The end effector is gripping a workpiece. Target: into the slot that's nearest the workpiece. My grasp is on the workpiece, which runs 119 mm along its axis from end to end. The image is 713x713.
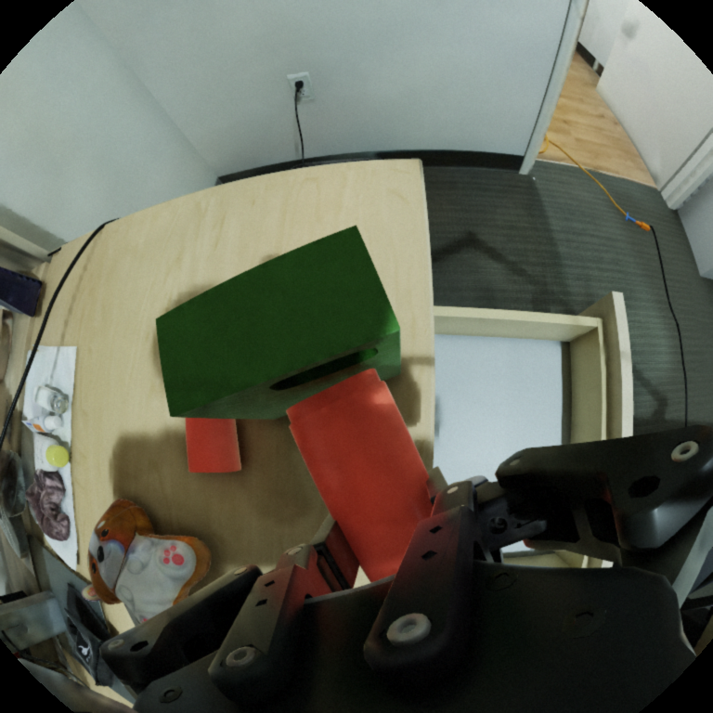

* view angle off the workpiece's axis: 80 deg
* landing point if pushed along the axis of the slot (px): (325, 375)
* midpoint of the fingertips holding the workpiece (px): (393, 511)

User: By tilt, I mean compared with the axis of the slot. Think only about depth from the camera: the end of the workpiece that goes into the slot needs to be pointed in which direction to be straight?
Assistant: Toward the camera

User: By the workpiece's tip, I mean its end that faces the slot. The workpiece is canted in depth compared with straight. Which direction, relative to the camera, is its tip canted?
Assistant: Away from the camera

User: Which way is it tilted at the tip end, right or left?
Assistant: left
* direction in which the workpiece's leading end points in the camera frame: [-0.42, -0.87, 0.24]
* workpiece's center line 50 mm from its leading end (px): (383, 502)
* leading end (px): (330, 391)
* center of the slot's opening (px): (323, 370)

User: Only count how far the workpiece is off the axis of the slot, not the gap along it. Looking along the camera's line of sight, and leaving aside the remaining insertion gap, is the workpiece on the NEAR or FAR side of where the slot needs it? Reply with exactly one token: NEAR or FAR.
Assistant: FAR
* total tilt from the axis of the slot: 6 deg
